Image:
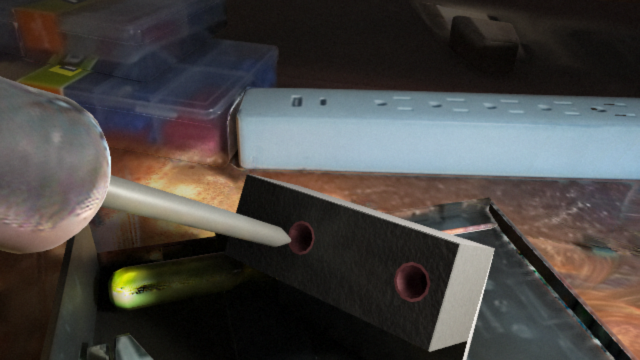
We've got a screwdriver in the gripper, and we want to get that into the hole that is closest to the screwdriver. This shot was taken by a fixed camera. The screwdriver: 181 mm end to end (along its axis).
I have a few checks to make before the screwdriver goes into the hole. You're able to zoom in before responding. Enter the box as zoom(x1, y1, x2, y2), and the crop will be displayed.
zoom(190, 160, 340, 310)
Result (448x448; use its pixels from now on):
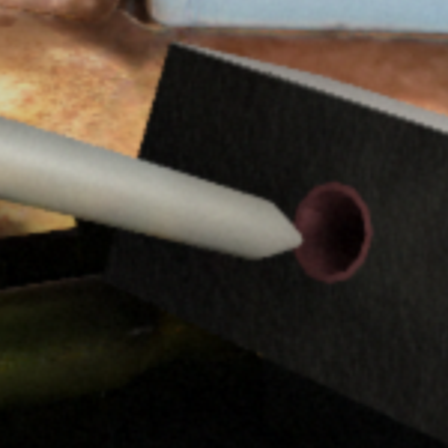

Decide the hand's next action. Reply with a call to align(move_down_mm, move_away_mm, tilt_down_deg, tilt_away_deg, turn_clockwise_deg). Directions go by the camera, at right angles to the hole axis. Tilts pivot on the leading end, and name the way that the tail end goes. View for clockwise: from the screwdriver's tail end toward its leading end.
align(-1.0, -1.5, 5, 11, 0)

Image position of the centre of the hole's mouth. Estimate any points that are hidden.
x=331, y=232

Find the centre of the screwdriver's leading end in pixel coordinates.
x=294, y=239

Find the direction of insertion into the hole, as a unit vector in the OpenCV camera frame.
[0.57, 0.15, 0.81]

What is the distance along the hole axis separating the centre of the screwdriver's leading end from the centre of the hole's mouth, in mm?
4 mm

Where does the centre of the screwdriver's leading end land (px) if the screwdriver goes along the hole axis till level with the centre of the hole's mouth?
x=318, y=241

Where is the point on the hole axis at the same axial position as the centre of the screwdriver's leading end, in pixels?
x=307, y=229

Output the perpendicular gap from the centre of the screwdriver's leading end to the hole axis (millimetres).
2 mm
